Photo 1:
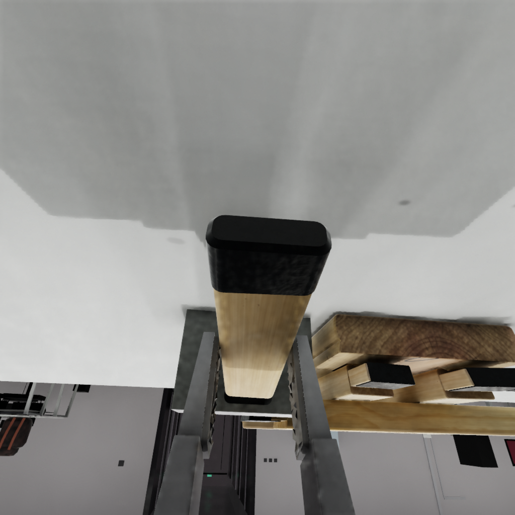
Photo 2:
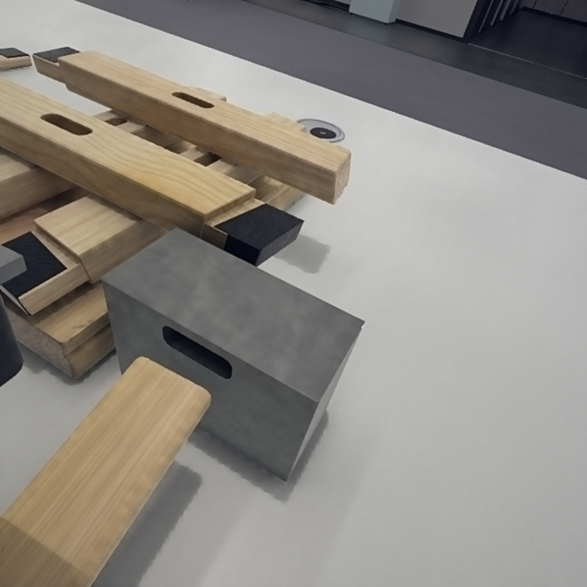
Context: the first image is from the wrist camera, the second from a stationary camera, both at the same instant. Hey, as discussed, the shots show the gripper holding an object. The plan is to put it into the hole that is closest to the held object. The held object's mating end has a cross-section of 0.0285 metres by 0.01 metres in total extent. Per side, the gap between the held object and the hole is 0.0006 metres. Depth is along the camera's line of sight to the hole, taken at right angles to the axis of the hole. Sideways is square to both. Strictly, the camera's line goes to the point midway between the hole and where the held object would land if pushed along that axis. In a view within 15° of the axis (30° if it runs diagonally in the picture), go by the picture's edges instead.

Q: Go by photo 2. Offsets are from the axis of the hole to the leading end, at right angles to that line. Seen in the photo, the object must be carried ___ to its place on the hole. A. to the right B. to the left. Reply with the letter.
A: B

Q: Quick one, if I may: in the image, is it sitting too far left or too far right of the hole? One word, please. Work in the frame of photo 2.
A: right

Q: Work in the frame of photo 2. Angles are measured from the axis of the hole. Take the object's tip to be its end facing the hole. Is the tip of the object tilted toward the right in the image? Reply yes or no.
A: no

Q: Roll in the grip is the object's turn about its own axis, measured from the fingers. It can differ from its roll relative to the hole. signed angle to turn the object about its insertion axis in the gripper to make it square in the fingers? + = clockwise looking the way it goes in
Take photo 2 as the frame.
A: -2°

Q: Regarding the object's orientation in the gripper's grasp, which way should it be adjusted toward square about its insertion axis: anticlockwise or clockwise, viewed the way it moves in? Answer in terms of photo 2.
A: Anticlockwise

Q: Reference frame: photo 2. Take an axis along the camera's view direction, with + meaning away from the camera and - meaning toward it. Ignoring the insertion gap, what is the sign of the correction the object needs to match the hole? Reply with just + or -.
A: -

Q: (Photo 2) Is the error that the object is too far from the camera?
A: Yes

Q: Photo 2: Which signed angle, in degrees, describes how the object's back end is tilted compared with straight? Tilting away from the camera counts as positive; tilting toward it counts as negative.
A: +6°
